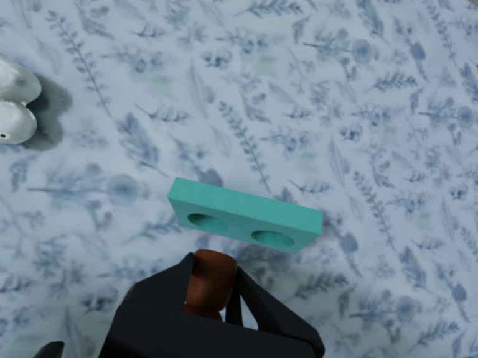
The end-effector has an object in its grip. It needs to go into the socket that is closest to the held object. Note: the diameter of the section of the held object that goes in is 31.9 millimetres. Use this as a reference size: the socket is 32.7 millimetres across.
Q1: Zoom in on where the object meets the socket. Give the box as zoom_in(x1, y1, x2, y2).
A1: zoom_in(120, 168, 310, 358)
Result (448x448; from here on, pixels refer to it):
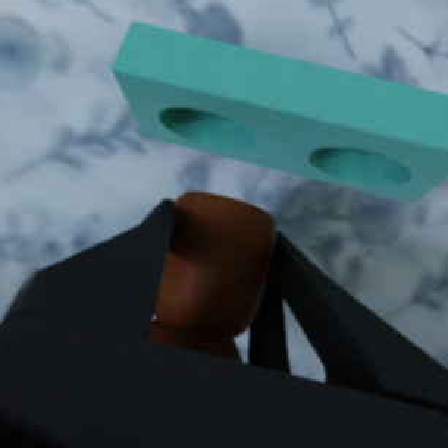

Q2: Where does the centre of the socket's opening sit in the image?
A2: [207, 130]

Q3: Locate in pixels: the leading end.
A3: [228, 207]

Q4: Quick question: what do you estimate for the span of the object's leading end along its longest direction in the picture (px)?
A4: 101 px

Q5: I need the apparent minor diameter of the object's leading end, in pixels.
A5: 21 px

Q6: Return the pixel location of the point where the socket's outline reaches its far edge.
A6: [204, 145]

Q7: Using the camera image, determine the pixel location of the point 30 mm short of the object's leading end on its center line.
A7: [196, 320]

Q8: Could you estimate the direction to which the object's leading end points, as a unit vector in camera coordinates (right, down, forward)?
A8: [0.22, -0.82, 0.53]

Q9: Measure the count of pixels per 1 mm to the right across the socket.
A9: 3.1

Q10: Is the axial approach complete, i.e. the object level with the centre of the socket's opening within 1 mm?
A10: No

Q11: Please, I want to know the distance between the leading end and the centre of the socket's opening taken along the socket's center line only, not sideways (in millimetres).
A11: 21.2 mm

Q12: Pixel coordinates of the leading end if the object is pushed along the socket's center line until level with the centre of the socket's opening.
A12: [246, 141]

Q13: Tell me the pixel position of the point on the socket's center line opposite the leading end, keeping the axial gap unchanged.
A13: [186, 196]

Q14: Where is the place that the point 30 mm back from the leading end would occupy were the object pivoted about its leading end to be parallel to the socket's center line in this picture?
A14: [196, 320]
